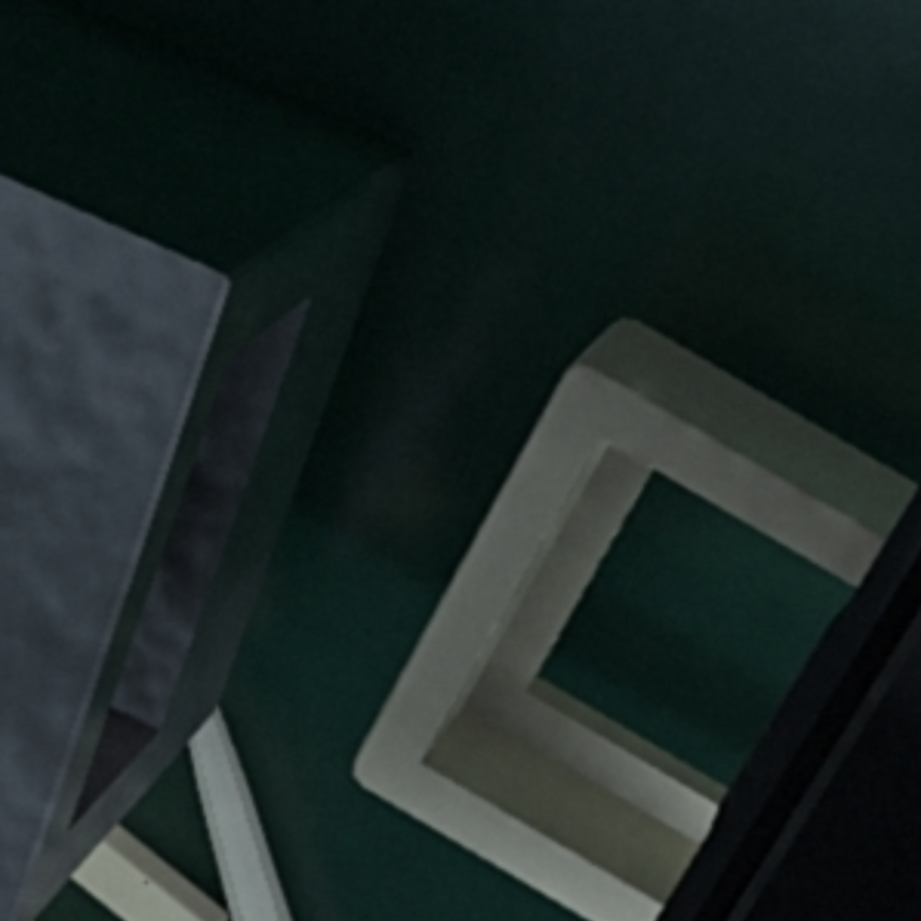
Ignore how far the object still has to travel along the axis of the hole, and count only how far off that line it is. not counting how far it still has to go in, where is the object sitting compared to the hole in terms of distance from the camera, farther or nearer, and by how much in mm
farther, 4.2 mm
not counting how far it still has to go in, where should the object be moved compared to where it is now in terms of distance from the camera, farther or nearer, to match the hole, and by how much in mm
nearer, 4.2 mm
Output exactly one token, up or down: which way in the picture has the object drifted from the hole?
up
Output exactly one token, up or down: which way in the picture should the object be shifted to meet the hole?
down
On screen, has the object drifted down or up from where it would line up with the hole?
Up
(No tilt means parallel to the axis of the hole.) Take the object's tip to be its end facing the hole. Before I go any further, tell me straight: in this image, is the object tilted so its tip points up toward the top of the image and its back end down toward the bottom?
Yes
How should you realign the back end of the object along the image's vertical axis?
Tilt it up
